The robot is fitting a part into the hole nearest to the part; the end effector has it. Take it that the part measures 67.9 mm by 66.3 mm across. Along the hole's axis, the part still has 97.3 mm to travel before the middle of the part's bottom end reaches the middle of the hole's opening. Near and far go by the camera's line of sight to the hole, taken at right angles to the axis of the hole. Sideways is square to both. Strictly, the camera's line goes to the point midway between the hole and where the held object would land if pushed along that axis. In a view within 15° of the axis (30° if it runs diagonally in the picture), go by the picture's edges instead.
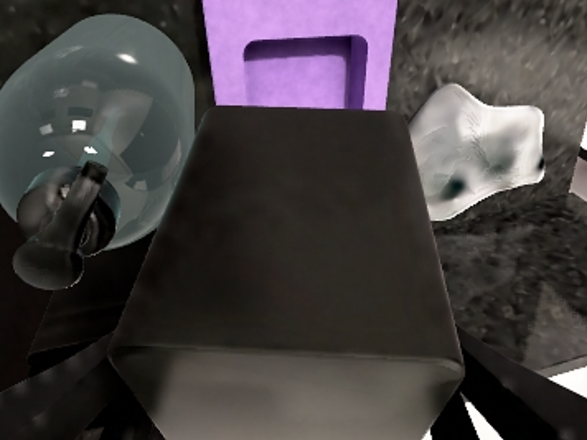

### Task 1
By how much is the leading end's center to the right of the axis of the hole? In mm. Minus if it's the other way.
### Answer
-20.0
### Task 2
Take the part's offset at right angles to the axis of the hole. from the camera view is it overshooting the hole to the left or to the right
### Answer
to the left
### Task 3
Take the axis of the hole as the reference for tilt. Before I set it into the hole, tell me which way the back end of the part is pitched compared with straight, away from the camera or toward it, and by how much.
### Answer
Away from the camera by 3°
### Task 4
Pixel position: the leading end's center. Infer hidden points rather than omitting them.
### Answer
(303,186)
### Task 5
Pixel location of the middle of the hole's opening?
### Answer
(307,100)
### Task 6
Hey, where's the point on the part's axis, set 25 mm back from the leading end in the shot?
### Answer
(300,234)
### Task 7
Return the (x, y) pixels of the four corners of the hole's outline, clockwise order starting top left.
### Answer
(241,40), (369,34), (359,149), (252,160)
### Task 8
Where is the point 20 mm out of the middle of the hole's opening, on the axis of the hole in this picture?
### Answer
(315,112)
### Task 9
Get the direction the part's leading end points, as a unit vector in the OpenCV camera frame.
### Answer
[0.05, -0.72, 0.69]
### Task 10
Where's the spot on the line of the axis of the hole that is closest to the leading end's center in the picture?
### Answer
(360,180)
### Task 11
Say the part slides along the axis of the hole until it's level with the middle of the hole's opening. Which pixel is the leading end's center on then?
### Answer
(268,103)
